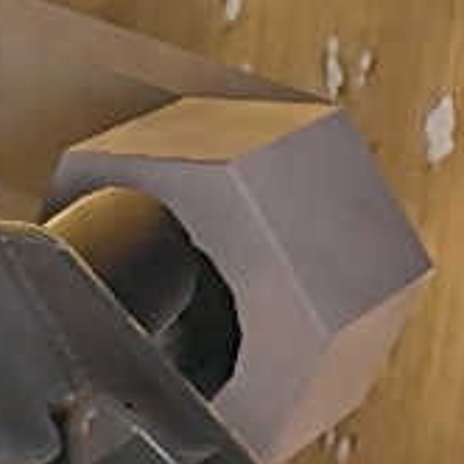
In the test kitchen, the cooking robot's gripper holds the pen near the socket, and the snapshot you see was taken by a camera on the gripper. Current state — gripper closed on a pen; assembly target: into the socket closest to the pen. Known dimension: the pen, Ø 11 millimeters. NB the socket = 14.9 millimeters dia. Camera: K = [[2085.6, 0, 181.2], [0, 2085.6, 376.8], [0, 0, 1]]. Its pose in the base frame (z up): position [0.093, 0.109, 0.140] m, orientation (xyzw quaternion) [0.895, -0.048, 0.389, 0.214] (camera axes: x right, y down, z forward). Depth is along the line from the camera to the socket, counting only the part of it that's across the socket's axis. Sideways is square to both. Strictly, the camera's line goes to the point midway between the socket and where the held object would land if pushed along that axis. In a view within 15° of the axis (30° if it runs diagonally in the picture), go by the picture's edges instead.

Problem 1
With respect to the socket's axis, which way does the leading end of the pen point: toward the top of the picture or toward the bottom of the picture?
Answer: up

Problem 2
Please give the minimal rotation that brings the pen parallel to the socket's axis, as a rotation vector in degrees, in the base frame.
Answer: [0, -9, -1]

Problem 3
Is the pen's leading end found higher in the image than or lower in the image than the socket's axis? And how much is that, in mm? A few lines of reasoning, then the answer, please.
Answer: Leading end at [133, 254], socket at [155, 319]
Gap along the axis ≈ 3.3 mm
Pushed straight in, it lands at [157, 242]
Its miss has a component of 67.1 px toward the top of the picture
Scale that way ≈ 13.46 px/mm
Offset = 67.1 / 13.46 = 5.0 mm
So: higher, 5.0 mm

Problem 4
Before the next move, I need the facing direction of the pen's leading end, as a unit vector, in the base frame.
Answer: [0.93, 0.01, -0.37]

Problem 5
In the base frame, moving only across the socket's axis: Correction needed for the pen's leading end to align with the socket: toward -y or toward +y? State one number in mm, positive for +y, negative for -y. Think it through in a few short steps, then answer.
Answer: Move toward the bottom of the picture ≈ 5.0 mm, along [0.14, -0.77, 0.62]
Move further from the camera ≈ 3.6 mm, along [-0.17, -0.64, -0.75]
y: 5.0 × -0.77 + 3.6 × -0.64 = -6.2 mm
So: -6.2

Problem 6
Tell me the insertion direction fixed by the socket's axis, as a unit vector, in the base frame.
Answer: [0.97, 0.00, -0.22]

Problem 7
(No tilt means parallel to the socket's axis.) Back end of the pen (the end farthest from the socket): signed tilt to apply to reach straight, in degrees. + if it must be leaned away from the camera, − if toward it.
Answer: 6°

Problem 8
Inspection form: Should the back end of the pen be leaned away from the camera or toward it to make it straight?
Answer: The back end should be leaned 6° away from the camera.

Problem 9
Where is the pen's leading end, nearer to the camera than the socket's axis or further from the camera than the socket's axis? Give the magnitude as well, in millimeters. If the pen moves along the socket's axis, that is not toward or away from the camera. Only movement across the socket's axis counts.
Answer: nearer, 3.6 mm

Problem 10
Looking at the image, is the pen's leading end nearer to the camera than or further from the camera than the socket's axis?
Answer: nearer

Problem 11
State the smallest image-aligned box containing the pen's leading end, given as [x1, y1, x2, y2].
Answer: [65, 183, 204, 324]

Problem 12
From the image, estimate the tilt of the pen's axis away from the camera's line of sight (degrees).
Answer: 31°

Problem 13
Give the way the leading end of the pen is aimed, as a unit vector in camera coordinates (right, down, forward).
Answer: [0.38, -0.37, 0.85]

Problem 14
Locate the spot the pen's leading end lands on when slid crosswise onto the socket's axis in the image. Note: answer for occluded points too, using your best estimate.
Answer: [132, 333]
